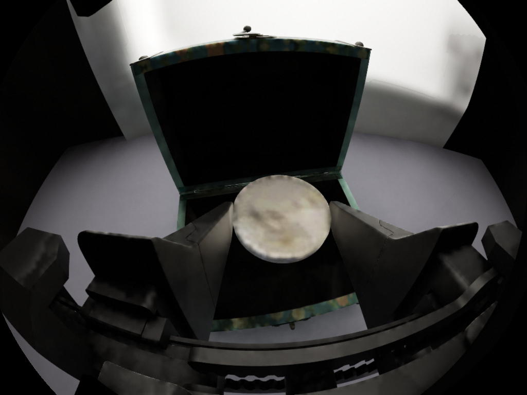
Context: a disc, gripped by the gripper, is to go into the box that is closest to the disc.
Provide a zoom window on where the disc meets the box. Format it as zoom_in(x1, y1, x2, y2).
zoom_in(70, 75, 390, 395)
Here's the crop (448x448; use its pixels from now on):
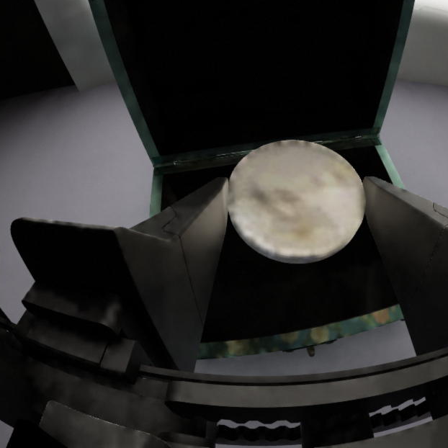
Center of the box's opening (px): [288, 233]
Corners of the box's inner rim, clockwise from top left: [163, 174], [374, 145], [434, 290], [162, 344]
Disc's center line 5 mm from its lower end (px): [296, 194]
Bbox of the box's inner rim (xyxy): [162, 145, 434, 344]
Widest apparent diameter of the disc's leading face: 132 px
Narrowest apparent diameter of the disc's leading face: 111 px
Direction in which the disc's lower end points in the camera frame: [-0.02, 0.63, 0.78]
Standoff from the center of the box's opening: 36.1 mm
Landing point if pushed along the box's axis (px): [291, 234]
